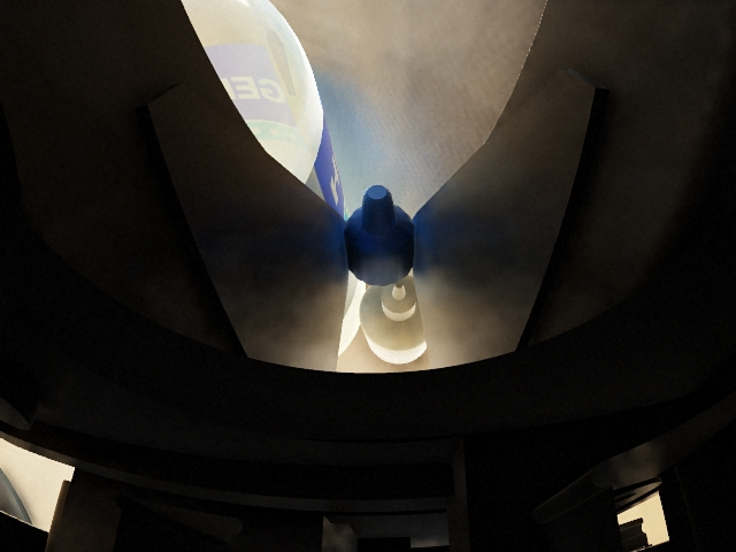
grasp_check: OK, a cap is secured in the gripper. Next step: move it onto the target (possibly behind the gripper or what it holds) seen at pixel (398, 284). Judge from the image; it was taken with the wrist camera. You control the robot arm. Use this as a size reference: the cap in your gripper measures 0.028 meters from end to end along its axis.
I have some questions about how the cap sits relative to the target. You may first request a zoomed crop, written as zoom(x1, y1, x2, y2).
zoom(330, 170, 450, 290)
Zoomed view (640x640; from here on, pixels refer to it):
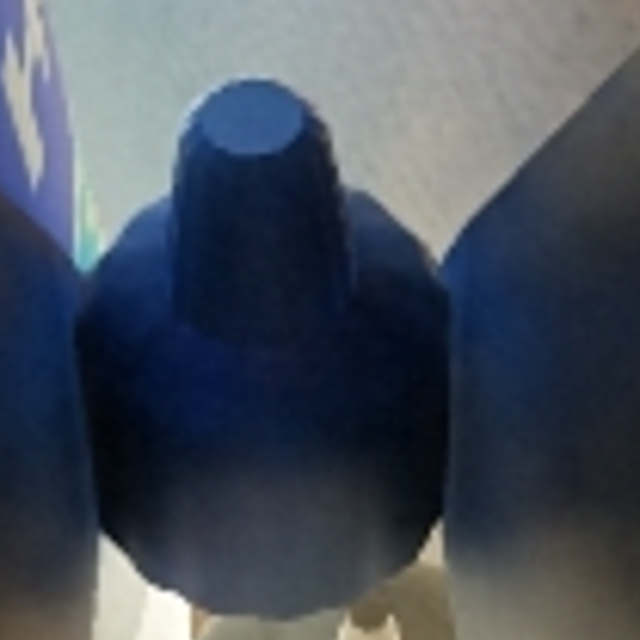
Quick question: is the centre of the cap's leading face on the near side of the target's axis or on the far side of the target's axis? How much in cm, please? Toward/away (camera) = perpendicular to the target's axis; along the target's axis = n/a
0.0 cm
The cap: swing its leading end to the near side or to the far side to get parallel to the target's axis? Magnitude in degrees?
8° to the far side
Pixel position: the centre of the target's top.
[368, 610]
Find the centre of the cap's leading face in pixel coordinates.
[270, 456]
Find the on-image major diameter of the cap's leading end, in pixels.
370
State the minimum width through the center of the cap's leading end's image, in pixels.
312
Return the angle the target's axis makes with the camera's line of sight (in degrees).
19
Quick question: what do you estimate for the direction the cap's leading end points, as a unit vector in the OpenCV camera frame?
[0.06, 0.48, 0.88]
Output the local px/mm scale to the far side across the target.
14.2
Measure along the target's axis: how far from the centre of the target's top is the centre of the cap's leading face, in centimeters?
2.7 cm
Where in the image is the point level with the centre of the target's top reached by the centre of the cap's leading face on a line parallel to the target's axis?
[288, 617]
